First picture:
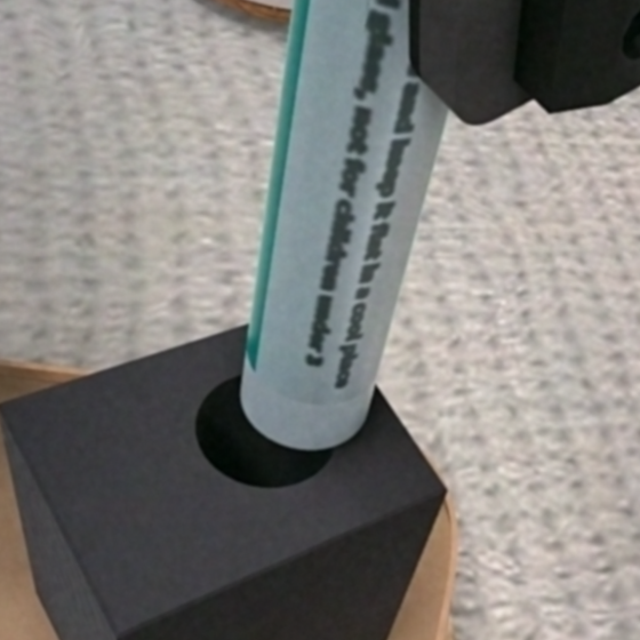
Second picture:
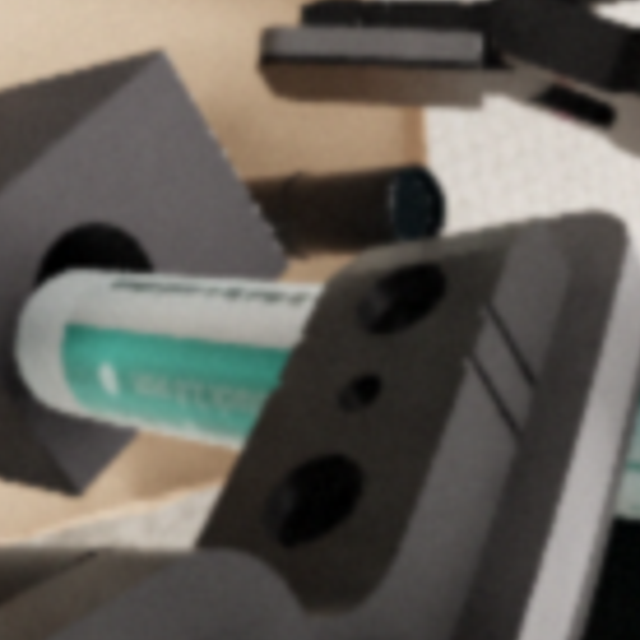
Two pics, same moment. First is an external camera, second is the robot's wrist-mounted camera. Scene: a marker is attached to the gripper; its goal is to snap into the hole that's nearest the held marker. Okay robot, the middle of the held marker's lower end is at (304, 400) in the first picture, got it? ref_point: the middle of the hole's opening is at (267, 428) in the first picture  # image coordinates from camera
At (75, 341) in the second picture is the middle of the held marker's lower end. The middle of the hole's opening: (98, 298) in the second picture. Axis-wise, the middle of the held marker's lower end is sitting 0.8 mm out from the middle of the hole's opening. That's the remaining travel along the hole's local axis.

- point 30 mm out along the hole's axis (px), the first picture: (289, 274)
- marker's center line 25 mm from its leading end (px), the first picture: (331, 268)
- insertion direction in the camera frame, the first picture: [-0.27, 0.55, 0.79]
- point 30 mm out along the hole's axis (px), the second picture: (271, 297)
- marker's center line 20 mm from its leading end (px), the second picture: (181, 356)
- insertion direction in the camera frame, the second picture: [-0.66, 0.08, 0.74]
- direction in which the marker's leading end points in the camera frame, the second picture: [-0.66, 0.03, 0.75]
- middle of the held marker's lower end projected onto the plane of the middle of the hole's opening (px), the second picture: (71, 341)
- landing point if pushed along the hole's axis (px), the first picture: (304, 403)
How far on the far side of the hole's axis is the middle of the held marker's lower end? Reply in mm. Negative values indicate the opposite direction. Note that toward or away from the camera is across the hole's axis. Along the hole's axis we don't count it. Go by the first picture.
4.7
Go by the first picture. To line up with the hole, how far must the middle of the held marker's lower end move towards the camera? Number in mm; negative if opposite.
4.7
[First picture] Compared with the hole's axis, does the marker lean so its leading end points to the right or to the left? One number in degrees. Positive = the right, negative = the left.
-1
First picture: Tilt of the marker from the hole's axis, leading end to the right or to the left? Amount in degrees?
1° left
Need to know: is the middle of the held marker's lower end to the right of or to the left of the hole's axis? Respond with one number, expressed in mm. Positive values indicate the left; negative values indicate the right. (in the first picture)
-4.1
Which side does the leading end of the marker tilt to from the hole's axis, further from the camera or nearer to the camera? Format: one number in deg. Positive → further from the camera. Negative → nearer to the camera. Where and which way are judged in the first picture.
-3
